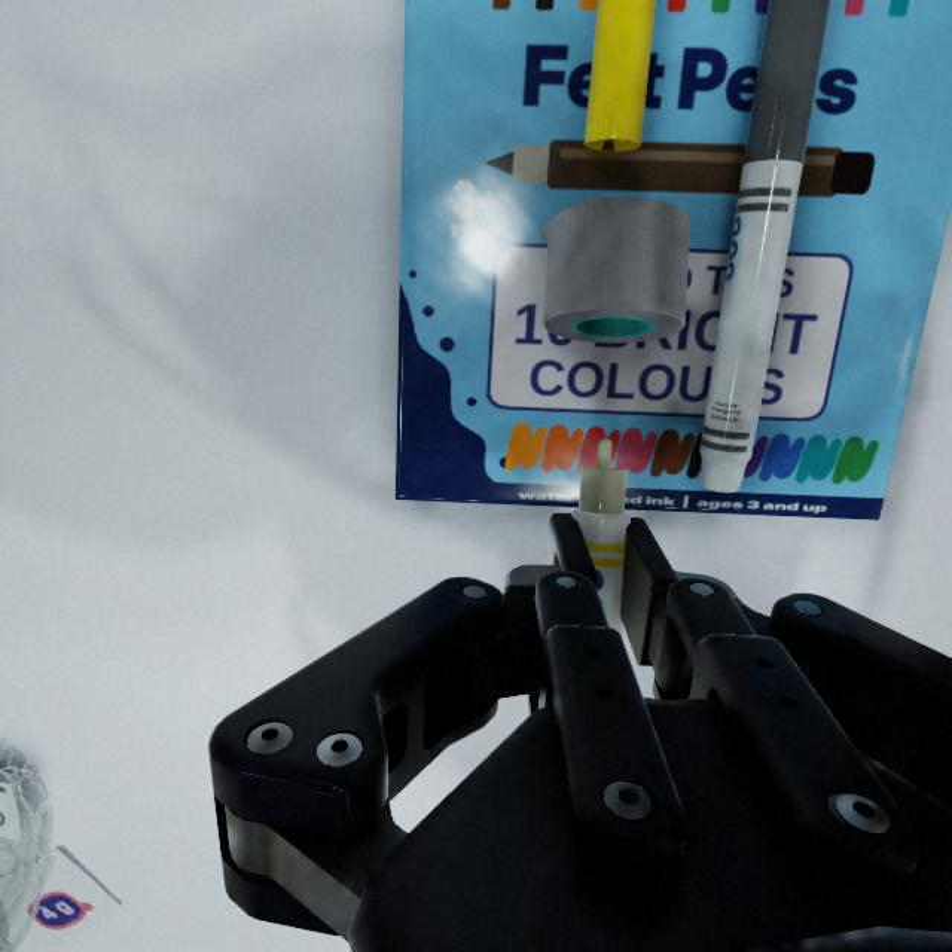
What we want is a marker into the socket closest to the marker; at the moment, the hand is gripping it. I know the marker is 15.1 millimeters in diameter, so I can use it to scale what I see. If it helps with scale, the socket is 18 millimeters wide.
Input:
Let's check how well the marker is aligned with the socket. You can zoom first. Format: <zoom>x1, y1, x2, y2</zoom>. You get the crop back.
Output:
<zoom>440, 240, 850, 650</zoom>
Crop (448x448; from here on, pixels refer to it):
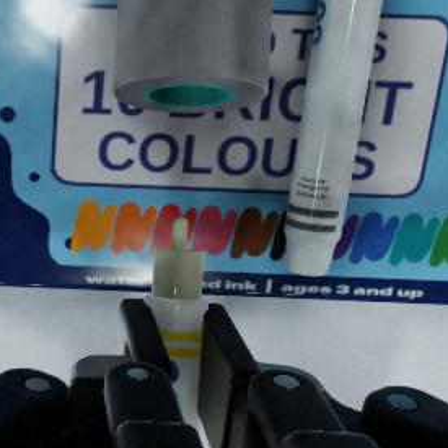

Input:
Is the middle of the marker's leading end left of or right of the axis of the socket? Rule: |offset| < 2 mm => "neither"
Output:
neither

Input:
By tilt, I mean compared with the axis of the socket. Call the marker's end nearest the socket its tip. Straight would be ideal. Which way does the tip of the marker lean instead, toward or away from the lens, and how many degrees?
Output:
Toward the lens, 4°

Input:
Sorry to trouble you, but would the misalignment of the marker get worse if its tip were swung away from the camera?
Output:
No
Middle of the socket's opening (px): (188, 96)
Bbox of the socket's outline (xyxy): [149, 86, 228, 105]
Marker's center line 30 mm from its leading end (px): (173, 343)
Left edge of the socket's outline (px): (149, 95)
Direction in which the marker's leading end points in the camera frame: [0.05, -1.00, -0.06]
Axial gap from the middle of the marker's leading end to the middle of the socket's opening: 27.6 mm
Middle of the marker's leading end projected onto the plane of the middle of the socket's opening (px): (187, 99)
